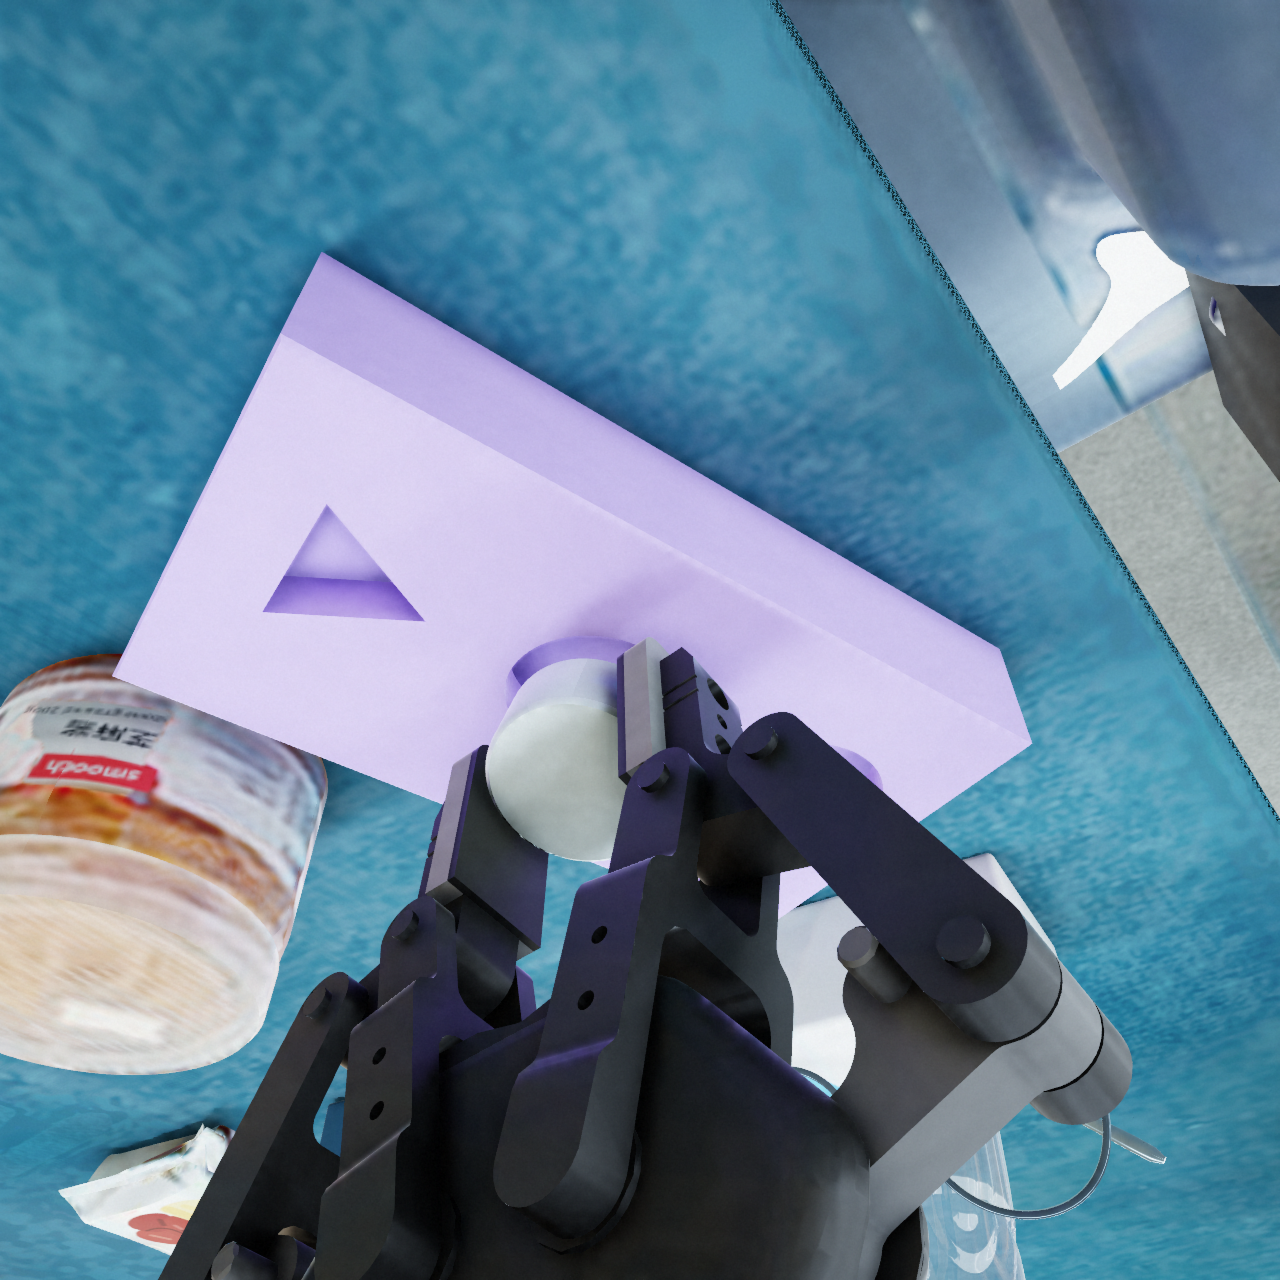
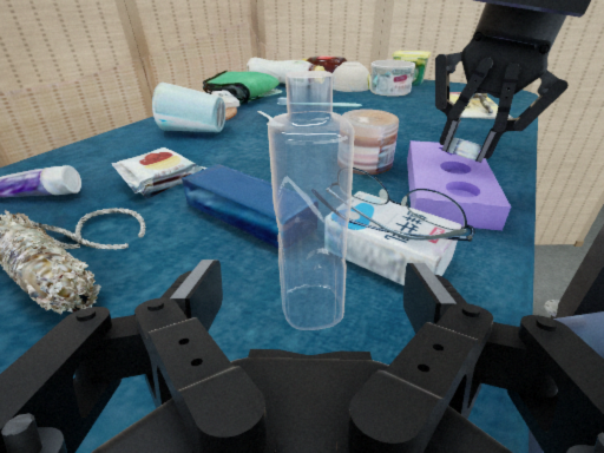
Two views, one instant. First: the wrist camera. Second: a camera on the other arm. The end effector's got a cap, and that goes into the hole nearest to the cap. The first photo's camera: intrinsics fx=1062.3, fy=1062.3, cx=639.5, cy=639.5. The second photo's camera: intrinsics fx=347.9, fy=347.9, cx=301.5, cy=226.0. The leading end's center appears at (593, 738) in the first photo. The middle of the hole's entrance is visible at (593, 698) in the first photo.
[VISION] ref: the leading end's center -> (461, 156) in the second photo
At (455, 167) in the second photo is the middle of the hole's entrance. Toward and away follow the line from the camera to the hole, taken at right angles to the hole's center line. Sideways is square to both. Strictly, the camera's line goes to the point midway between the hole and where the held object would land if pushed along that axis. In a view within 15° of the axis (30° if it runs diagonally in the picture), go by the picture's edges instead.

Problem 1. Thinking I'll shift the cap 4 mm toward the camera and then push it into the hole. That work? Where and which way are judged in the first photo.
No. That move goes the wrong way. Swing the cap's tail end 9° right and 21° away from the camera, pivoting on its leading end. Move the cap 4 mm away from the camera. Then push it straight in.

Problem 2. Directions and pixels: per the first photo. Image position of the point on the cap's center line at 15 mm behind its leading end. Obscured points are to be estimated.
(579, 775)

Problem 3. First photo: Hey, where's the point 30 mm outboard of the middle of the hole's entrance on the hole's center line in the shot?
(588, 816)

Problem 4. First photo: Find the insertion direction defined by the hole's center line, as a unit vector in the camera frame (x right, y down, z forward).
[0.00, -0.69, 0.72]

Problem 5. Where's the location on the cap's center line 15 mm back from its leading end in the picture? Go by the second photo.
(466, 144)

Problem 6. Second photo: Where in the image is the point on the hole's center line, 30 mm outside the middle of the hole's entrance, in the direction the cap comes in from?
(461, 144)

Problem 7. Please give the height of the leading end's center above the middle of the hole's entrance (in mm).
14 mm

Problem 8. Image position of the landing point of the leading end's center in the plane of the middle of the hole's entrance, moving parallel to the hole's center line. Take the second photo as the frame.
(458, 167)

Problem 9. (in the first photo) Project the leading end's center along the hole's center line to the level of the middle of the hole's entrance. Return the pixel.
(595, 685)
